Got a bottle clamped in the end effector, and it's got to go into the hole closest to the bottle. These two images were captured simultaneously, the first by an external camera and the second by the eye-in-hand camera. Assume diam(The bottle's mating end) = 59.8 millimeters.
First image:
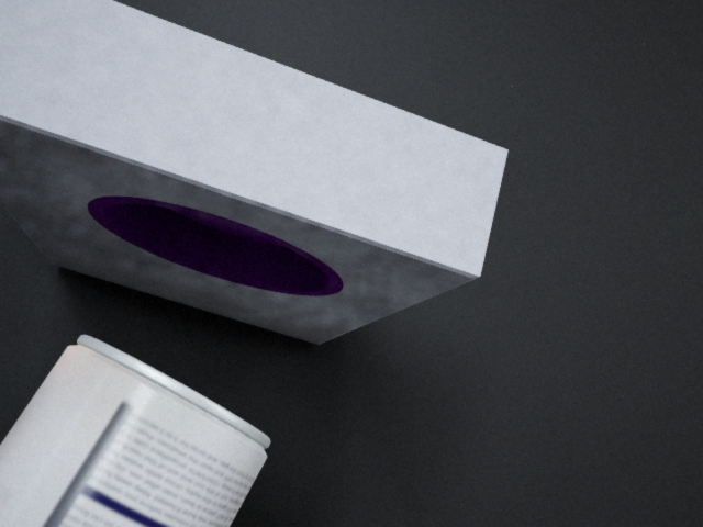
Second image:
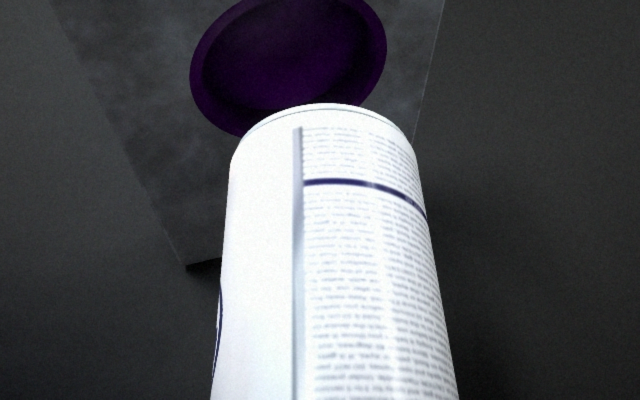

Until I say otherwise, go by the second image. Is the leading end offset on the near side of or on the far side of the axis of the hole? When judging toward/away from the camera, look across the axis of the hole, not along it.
Far side
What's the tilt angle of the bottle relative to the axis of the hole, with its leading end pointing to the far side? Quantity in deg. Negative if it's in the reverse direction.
+4
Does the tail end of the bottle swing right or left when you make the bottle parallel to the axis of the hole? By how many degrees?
Right, 13 deg
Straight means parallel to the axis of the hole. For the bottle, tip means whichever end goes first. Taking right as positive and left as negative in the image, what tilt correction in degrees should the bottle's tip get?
-13°
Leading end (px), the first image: (178, 388)
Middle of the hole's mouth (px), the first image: (218, 252)
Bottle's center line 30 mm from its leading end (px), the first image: (114, 492)
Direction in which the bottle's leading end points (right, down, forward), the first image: [0.46, -0.83, 0.32]
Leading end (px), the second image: (323, 165)
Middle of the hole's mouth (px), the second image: (291, 74)
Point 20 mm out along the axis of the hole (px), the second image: (305, 114)
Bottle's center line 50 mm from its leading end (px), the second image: (329, 308)
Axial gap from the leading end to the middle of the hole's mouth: 37.7 mm
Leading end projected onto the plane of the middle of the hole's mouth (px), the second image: (295, 86)
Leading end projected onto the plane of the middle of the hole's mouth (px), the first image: (221, 258)
